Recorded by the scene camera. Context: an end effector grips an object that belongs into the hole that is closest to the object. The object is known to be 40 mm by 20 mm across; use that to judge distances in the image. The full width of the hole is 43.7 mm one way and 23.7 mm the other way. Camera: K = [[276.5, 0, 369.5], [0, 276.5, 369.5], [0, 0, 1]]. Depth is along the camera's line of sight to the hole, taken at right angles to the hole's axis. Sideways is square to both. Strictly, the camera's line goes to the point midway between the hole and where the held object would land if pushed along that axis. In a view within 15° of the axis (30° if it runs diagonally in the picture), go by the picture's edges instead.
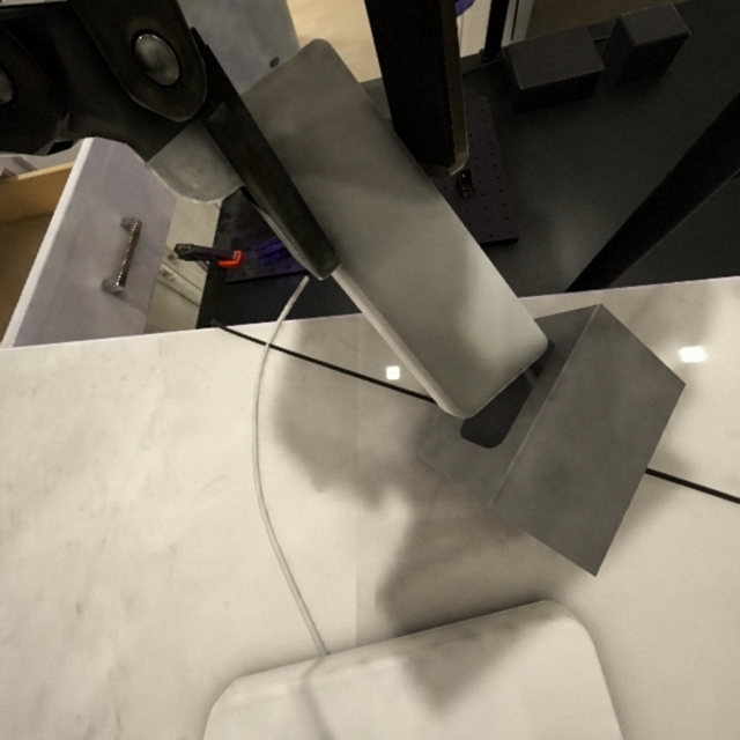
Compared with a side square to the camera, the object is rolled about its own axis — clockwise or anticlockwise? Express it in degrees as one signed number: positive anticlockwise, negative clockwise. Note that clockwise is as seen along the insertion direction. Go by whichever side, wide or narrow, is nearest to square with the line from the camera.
22
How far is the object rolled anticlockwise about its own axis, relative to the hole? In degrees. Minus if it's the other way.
-7
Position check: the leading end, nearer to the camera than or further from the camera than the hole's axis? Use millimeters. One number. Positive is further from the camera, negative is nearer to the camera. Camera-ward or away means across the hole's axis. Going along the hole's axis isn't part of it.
-1.7
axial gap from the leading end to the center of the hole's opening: 5.2 mm
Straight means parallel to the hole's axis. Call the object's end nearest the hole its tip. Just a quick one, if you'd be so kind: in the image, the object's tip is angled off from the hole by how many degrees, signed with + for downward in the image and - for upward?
+13°
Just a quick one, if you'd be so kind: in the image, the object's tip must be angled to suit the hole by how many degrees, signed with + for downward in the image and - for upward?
-13°
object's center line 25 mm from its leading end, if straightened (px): x=443, y=341
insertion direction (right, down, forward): [0.80, 0.56, 0.19]
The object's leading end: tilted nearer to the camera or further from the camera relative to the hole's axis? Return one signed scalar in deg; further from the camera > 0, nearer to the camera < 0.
-8
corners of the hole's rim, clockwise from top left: x=508, y=344, x=561, y=337, x=497, y=453, x=455, y=435
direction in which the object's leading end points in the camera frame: [0.64, 0.76, 0.11]
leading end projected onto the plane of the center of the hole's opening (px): x=507, y=391
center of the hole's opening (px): x=503, y=390
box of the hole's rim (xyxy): [455, 337, 561, 453]
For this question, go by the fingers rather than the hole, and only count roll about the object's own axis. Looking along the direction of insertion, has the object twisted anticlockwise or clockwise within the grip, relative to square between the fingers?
anticlockwise
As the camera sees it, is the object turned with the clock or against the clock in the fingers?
against
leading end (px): x=497, y=383
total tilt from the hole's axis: 15°
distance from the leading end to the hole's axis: 1.9 mm
